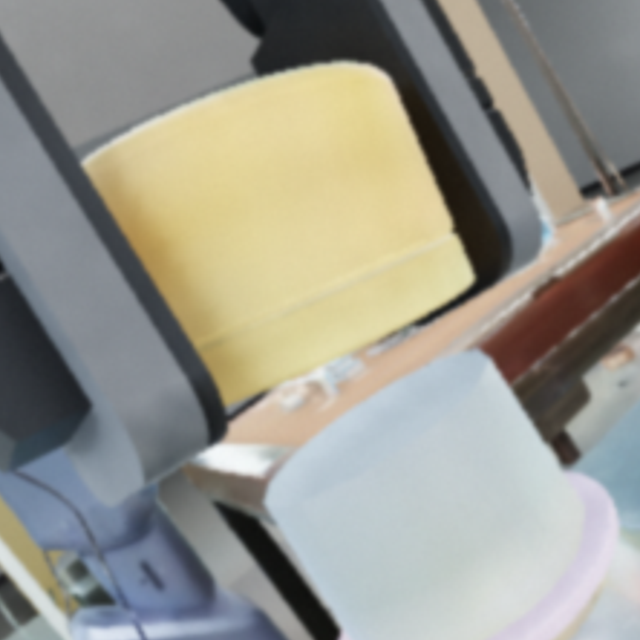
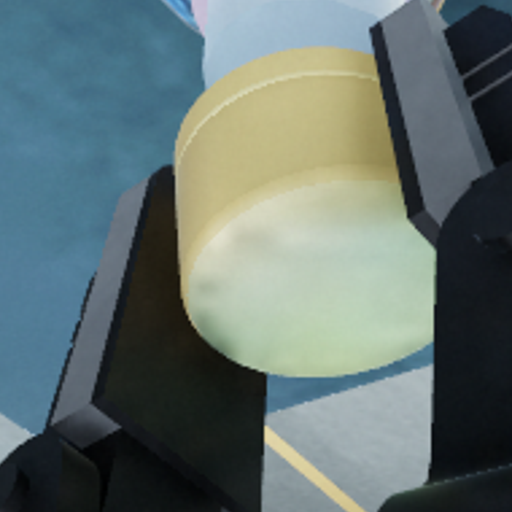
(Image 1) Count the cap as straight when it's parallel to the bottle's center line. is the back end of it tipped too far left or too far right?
right

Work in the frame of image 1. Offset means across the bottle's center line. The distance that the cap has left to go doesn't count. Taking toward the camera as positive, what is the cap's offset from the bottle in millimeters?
2.7 mm

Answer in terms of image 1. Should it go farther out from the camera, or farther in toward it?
Farther out from the camera, 2.7 mm.

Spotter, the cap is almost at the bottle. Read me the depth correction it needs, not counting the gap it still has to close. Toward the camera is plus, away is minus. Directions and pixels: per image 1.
-2.7 mm
